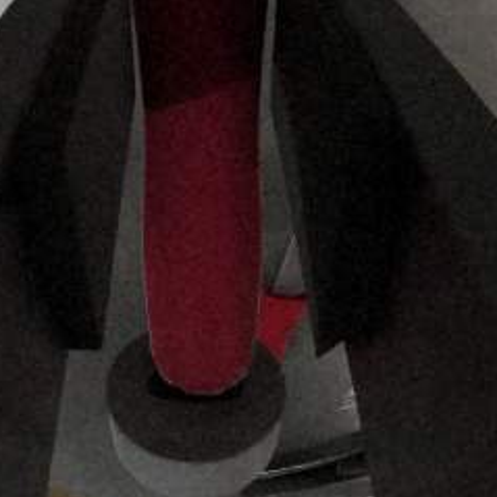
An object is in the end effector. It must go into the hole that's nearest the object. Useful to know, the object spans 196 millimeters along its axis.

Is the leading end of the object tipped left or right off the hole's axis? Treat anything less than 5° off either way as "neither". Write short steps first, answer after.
Leading end at (202, 385)
50 mm back along its center line: (203, 227)
If it were straight, that would be at (205, 211)
The difference has a component of 2.4 px left
At about 6.34 px/mm, that's 2.4 / 6.34 = 0.4 mm
Its rear end leans asin(0.4 / 50) = 0° that way
Answer: neither
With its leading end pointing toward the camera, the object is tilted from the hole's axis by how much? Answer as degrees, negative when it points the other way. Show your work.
If it were straight, the object would be seen about 34° from end-on
It's seen about 29° from end-on
Its rear end leans 34 - 29 = 5° toward the camera, so its leading end points away from the camera
Answer: -5
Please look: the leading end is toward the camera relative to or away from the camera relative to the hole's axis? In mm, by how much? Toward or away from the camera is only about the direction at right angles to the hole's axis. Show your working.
Leading end at (202, 385), hole at (195, 385)
Gap along the axis ≈ 4.3 mm
Pushed straight in, it lands at (202, 395)
Its miss has a component of 9.6 px toward the camera
Scale that way ≈ 3.61 px/mm
Offset = 9.6 / 3.61 = 2.7 mm
Answer: toward, 2.7 mm
